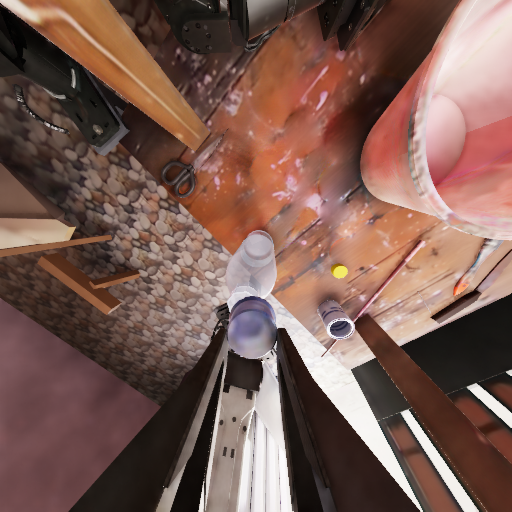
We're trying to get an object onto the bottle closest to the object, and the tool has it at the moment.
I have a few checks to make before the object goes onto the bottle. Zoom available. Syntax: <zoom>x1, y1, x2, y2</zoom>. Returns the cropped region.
<zoom>200, 260, 310, 370</zoom>
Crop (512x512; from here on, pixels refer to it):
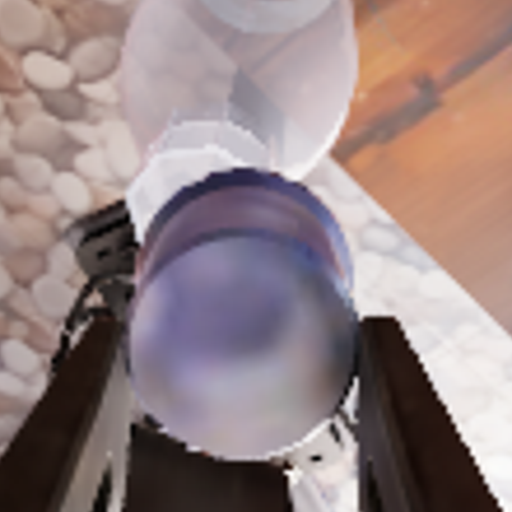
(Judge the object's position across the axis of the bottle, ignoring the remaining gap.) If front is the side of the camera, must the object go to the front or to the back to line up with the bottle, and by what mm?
To the back, 3 mm.
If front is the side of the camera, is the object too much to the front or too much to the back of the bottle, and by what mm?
Too much to the front, 3 mm.
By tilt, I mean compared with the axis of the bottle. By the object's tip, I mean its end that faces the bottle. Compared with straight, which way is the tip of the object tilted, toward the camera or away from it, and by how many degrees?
Away from the camera, 16°
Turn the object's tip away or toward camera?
toward
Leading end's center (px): (244, 273)
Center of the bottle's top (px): (202, 211)
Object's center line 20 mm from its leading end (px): (242, 348)
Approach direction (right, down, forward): [0.08, -0.31, 0.95]
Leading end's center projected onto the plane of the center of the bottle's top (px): (253, 208)
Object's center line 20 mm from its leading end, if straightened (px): (228, 386)
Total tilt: 16 degrees
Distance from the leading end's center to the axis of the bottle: 9 mm
